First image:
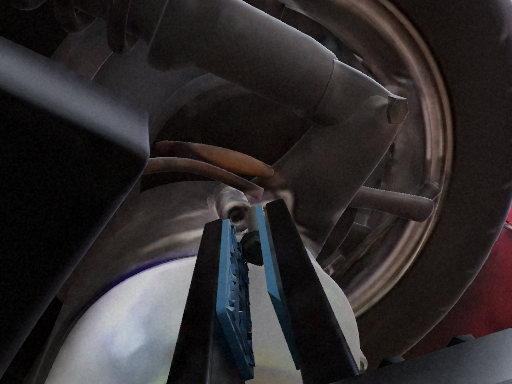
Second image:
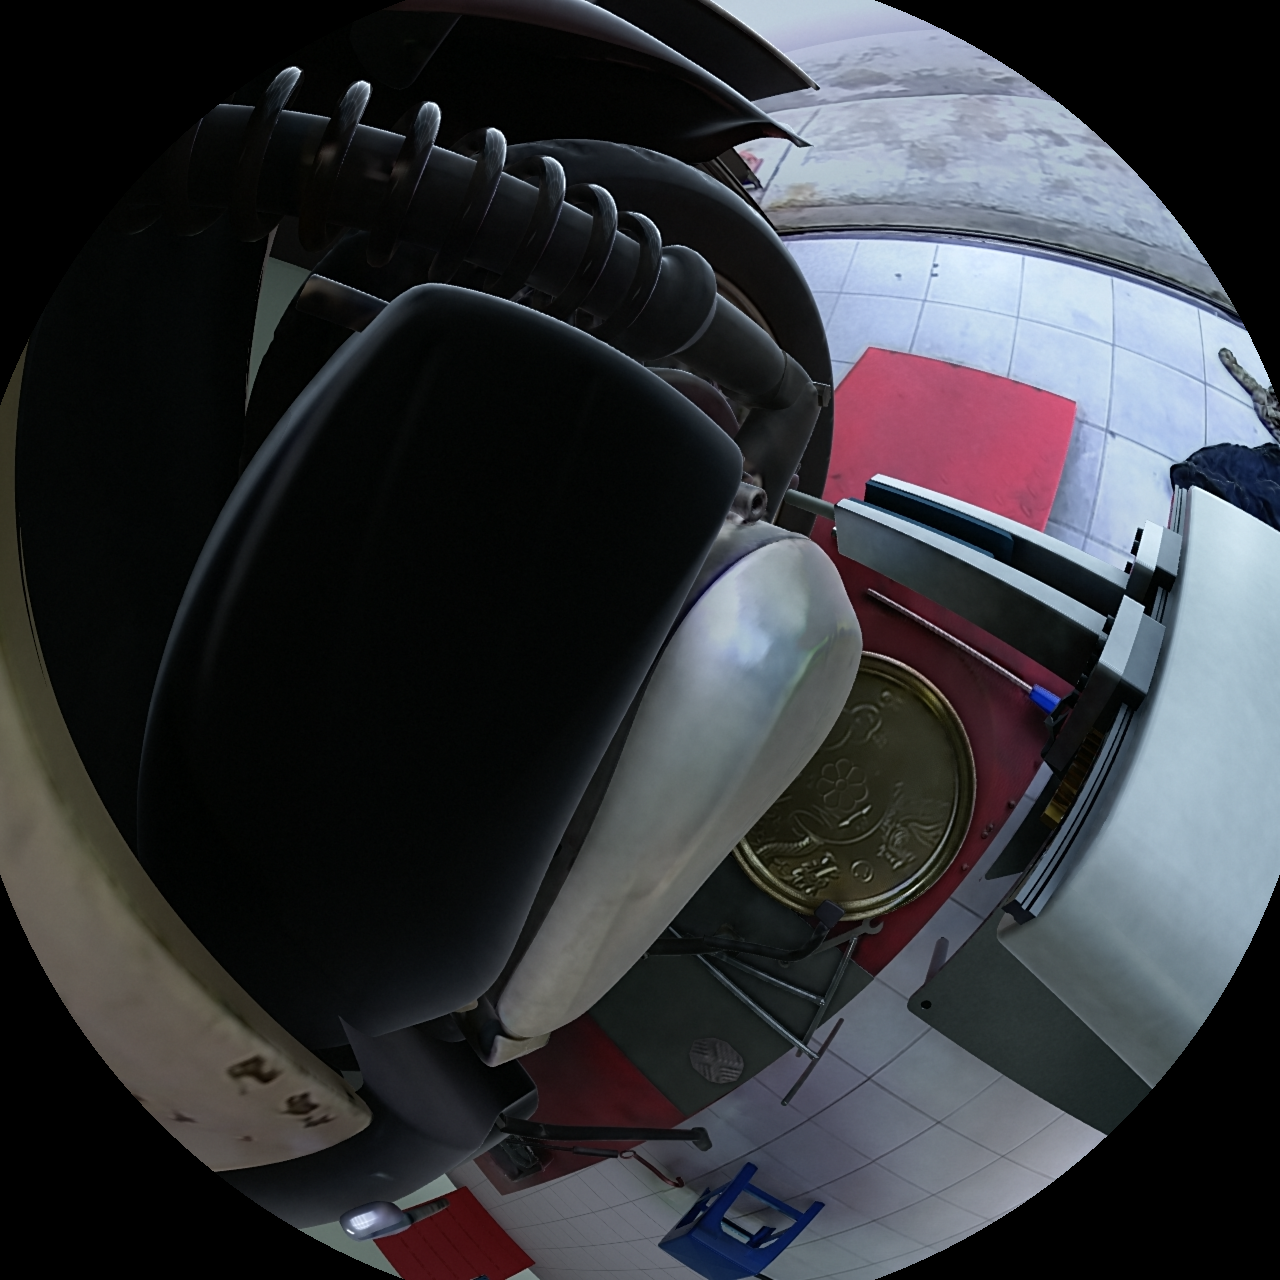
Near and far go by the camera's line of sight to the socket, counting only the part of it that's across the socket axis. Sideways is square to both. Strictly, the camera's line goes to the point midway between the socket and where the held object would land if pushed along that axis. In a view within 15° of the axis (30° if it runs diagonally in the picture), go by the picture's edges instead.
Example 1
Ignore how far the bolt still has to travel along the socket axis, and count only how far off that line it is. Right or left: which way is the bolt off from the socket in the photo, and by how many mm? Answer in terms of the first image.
Right, 7.5 mm

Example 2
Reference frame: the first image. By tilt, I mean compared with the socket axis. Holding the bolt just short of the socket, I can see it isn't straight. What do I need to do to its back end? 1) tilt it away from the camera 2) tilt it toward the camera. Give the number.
1

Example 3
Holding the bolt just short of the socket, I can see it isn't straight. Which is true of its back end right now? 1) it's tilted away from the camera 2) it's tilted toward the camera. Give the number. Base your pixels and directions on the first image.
2

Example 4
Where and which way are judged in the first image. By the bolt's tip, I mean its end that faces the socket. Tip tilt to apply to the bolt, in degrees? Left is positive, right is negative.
+8°

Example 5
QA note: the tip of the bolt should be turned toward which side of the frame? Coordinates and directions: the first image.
Left

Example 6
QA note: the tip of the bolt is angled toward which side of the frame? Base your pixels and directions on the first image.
Right

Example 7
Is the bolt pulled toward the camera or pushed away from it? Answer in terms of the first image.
pulled

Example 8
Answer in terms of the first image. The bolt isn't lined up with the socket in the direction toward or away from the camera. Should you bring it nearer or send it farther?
Farther

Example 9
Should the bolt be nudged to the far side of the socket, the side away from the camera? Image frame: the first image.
Yes
